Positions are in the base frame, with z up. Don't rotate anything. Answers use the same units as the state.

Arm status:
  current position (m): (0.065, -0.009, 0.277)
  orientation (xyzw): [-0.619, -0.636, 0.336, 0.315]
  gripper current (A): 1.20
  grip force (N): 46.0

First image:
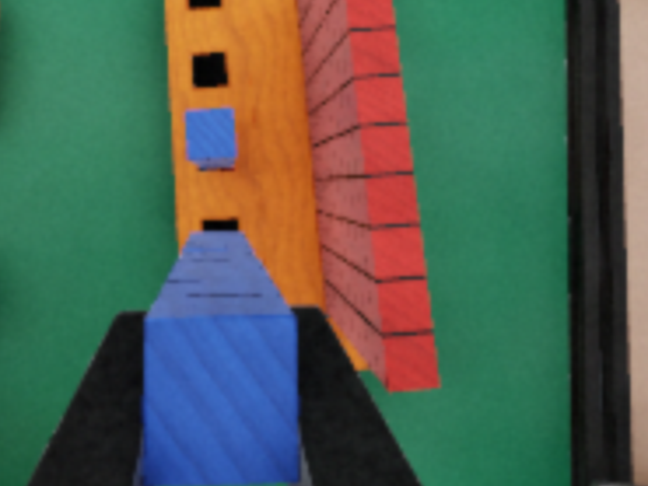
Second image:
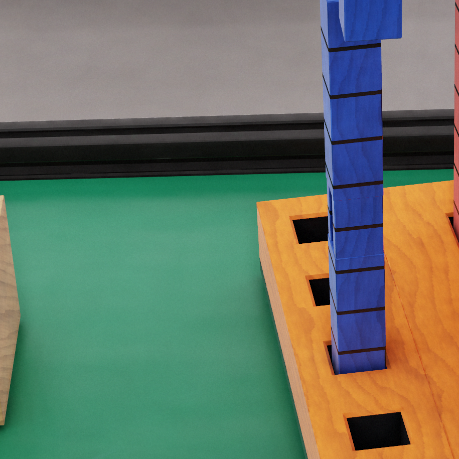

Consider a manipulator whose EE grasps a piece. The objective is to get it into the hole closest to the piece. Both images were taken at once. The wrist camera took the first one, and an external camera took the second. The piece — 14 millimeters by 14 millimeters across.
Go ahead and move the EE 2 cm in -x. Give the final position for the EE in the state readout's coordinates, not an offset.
(0.045, -0.009, 0.277)
